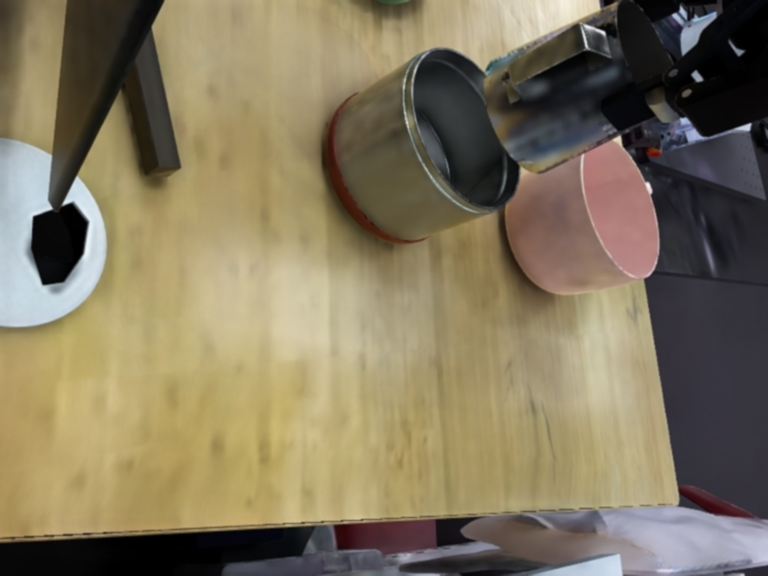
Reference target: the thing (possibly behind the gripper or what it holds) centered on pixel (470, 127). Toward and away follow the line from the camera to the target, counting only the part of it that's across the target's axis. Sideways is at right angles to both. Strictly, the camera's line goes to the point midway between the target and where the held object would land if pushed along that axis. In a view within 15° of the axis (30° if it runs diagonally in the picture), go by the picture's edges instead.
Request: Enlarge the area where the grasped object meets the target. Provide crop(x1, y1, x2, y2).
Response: crop(350, 0, 700, 350)
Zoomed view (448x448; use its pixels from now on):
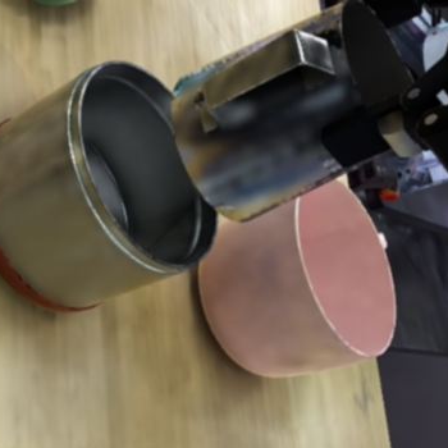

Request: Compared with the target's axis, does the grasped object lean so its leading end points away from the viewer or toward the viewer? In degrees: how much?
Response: Toward, 0.6°

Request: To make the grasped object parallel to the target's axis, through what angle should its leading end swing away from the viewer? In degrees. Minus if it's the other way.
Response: 0.6

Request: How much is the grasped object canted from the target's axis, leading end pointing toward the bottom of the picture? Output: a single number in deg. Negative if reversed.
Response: -0.5

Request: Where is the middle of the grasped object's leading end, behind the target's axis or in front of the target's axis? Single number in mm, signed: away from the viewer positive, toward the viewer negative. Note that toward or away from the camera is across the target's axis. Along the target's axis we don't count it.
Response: 8.4

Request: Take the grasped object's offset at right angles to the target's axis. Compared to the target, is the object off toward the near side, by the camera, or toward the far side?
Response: Toward the far side, 8.4 mm.
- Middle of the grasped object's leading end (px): (218, 147)
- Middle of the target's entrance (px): (153, 163)
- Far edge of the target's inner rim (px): (201, 140)
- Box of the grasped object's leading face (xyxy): [170, 72, 263, 222]
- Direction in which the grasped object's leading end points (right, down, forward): [-0.71, 0.24, 0.66]
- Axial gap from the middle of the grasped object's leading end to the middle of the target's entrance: 32.8 mm
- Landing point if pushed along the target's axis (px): (167, 172)
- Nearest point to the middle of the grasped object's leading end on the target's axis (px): (205, 137)
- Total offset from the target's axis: 11.0 mm
